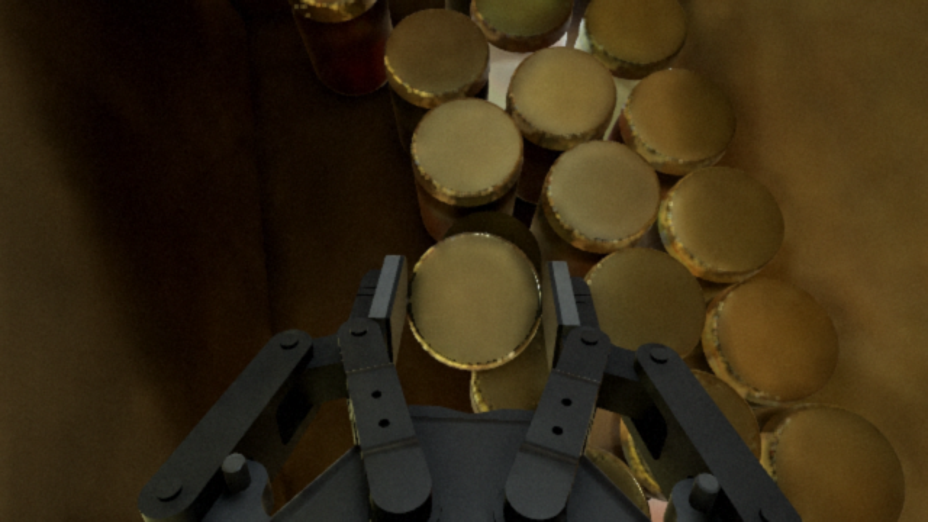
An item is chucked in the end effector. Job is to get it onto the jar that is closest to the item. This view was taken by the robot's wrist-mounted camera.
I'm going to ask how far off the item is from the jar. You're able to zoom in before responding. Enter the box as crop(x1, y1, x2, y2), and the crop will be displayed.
crop(310, 180, 620, 490)
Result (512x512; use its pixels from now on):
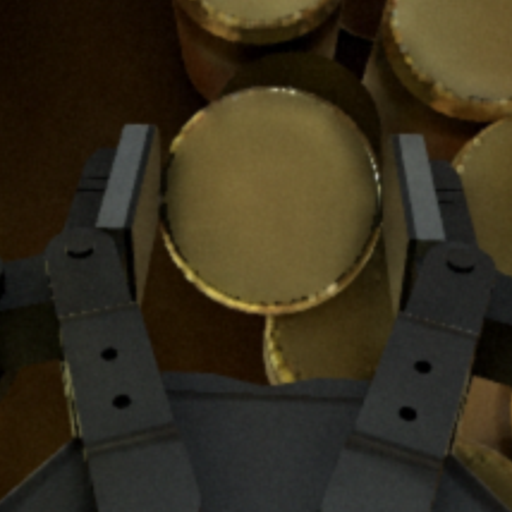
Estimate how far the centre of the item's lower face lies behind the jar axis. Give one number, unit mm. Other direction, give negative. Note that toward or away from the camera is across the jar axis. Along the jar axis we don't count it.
-22.3
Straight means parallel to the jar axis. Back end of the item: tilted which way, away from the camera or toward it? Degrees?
Toward the camera, 9°
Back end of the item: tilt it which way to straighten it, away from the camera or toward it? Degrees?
Away from the camera, 9°
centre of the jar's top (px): [295, 130]
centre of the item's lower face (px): [270, 200]
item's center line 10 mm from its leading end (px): [270, 196]
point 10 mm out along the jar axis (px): [297, 117]
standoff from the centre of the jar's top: 14.3 mm
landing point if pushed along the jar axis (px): [269, 215]
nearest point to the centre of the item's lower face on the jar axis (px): [298, 111]
